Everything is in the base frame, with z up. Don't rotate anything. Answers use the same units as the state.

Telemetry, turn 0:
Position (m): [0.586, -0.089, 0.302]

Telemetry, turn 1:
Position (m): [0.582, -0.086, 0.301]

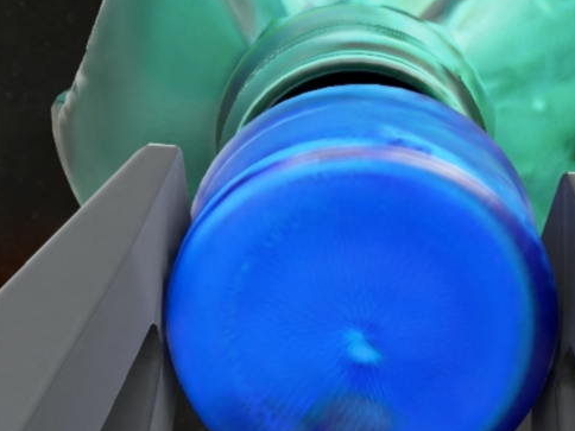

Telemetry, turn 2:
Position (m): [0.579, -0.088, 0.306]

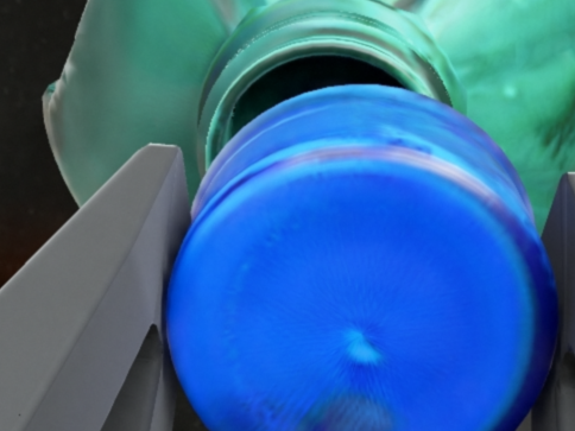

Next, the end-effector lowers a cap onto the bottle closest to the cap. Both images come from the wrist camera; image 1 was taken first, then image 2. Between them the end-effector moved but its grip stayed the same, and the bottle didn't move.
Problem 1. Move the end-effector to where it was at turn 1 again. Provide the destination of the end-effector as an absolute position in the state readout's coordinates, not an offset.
[0.582, -0.086, 0.301]
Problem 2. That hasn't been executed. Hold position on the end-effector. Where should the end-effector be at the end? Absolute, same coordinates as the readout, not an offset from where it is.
[0.579, -0.088, 0.306]
